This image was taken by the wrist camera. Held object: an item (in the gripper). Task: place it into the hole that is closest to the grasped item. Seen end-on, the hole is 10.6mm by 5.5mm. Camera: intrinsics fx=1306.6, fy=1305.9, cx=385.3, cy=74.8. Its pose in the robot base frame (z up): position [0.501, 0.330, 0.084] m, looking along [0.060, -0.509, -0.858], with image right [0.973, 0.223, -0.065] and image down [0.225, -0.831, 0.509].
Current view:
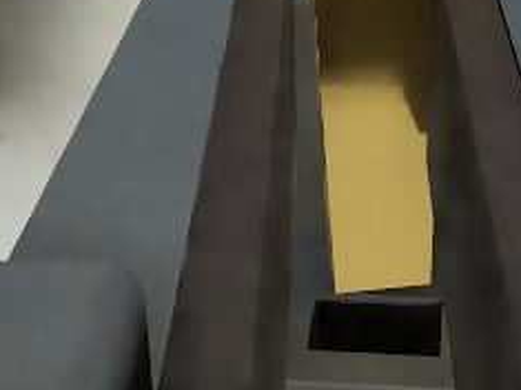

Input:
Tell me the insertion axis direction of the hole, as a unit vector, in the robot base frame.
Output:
[0.21, -0.94, -0.28]

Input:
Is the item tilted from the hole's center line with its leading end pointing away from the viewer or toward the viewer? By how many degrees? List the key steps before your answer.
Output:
Leading end at (379, 273)
20 mm back along its center line: (377, 85)
If it were straight, that would be at (375, 112)
The difference has a component of 29.0 px away from the viewer
At about 10.24 px/mm, that's 29.0 / 10.24 = 2.8 mm
Its rear end leans asin(2.8 / 20) = 8° that way, so its leading end points toward the viewer
Answer: toward, 8 degrees

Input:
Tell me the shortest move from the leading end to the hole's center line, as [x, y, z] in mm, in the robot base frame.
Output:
[0.2, -1.2, 4.2]

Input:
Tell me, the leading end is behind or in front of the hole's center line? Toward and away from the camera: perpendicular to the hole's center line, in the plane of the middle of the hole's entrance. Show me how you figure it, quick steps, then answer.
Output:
Leading end at (379, 273), hole at (375, 323)
Gap along the axis ≈ 0.6 mm
Pushed straight in, it lands at (379, 278)
Its miss has a component of 45.1 px away from the viewer
Scale that way ≈ 10.34 px/mm
Offset = 45.1 / 10.34 = 4.4 mm
Answer: behind

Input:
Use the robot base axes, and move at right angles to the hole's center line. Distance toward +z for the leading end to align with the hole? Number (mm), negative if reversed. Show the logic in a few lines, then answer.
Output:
Move to the right ≈ -0.4 mm, along [0.97, 0.24, -0.09]
Move away from the viewer ≈ -4.4 mm, along [-0.15, 0.25, -0.96]
z: -0.4 × -0.09 + -4.4 × -0.96 = 4.3 mm
Answer: +4.3

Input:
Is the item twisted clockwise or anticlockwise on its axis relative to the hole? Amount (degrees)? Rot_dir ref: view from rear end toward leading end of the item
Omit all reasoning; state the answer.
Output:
anticlockwise, 14 degrees

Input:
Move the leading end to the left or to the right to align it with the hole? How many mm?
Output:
left, 0.4 mm

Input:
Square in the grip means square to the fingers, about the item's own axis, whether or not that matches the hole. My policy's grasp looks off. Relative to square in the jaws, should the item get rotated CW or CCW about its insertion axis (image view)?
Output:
CW

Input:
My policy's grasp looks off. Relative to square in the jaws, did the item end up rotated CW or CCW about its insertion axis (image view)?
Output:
CCW

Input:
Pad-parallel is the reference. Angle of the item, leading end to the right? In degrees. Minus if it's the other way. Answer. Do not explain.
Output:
+1

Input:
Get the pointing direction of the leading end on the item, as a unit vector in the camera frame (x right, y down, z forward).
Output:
[0.01, 0.78, 0.62]

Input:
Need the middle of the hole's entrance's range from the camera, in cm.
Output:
10.7 cm
